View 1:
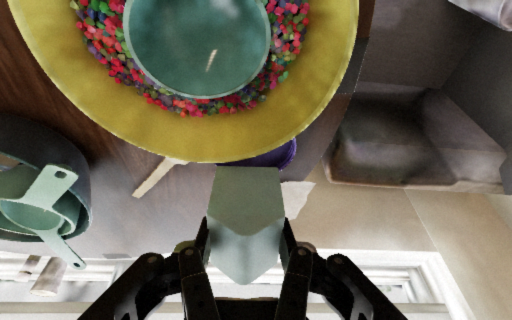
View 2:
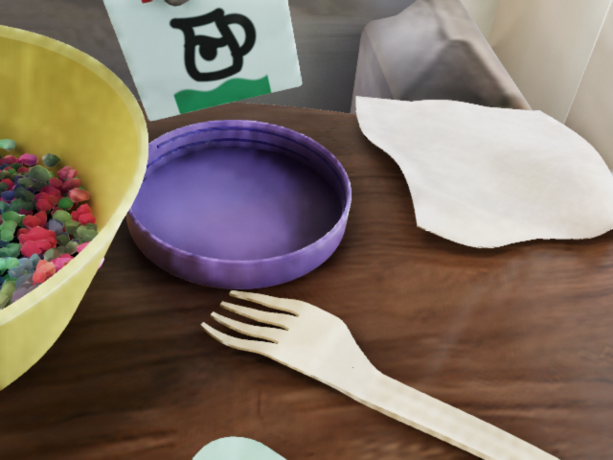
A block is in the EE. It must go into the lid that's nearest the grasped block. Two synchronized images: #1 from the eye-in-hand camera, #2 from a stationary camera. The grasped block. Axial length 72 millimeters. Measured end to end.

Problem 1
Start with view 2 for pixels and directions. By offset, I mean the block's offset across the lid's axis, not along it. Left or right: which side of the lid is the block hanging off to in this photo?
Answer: left
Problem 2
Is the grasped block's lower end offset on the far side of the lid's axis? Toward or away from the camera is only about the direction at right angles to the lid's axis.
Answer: No
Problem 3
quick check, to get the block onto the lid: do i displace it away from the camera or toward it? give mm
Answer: away from the camera, 7.2 mm
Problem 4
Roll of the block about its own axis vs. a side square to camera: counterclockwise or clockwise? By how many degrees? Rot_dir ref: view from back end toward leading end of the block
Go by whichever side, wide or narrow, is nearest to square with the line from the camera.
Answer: Clockwise, 3°
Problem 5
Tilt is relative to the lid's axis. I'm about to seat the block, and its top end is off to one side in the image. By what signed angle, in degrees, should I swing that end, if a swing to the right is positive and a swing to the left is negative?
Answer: 13°
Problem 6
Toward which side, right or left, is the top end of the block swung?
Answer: left
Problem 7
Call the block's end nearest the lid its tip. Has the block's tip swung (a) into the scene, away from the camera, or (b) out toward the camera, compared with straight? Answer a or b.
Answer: a
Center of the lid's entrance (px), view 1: x=252, y=151
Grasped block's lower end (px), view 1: x=246, y=190
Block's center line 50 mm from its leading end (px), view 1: x=245, y=235
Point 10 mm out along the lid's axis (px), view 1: x=252, y=157
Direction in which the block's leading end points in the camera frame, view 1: [-0.02, -0.54, 0.84]
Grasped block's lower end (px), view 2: x=218, y=64
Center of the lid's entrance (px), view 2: x=238, y=182
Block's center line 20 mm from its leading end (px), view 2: x=203, y=12
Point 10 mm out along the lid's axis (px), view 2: x=238, y=162
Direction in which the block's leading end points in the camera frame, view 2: [0.15, 0.69, 0.71]
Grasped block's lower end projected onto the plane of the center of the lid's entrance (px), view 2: x=219, y=193
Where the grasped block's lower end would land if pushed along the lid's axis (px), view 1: x=246, y=145
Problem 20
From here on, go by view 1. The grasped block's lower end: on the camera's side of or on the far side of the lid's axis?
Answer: Camera's side
